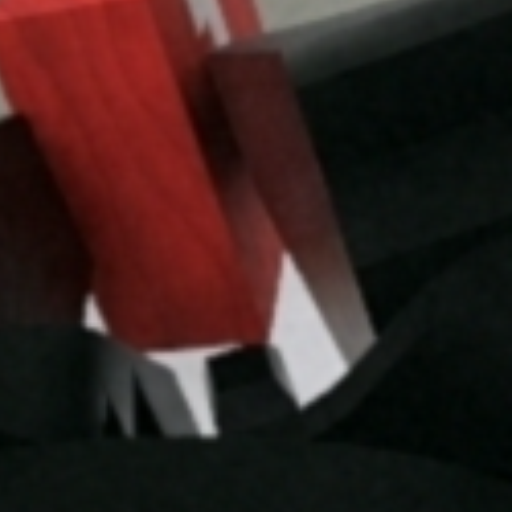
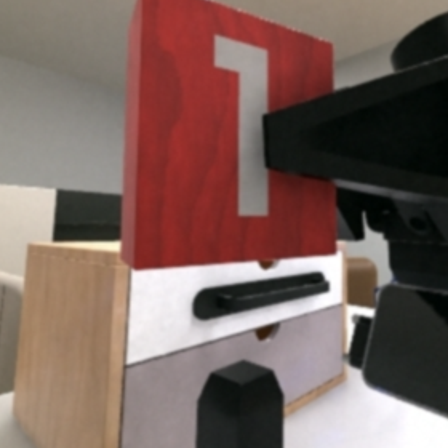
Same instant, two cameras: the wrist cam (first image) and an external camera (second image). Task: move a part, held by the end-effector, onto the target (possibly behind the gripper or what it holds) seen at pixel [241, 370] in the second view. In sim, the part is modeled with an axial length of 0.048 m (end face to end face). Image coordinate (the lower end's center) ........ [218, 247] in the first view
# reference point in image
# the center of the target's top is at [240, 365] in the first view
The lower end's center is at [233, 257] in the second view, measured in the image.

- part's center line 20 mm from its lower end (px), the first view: [173, 125]
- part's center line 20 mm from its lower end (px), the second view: [234, 162]
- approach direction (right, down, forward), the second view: [0.00, 0.99, -0.11]
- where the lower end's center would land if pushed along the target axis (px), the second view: [230, 367]
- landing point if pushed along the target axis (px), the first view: [259, 358]
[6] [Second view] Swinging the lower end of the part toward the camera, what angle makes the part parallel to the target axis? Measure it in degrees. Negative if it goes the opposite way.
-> 1.2
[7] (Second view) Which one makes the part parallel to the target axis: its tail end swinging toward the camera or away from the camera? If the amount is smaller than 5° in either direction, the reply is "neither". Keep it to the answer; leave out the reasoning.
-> neither
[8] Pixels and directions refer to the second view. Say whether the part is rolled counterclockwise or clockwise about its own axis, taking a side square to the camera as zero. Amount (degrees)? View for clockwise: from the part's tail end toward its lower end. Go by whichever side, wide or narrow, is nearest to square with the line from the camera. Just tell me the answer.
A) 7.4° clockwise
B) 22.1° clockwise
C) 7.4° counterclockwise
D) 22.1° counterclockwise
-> D
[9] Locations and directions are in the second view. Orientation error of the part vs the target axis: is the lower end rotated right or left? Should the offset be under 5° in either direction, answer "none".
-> none
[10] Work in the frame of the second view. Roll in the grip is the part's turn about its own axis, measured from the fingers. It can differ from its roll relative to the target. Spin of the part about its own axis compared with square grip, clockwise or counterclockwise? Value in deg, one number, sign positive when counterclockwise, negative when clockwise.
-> -14.2
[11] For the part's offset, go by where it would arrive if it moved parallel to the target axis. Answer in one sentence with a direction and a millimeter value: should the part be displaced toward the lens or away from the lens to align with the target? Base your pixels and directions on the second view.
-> It should be displaced 2 mm toward the lens.
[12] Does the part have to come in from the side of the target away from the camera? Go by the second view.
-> Yes
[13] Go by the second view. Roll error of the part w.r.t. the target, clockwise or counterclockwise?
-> clockwise
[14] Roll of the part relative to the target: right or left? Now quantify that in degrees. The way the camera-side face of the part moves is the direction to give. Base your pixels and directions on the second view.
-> left, 13.4°
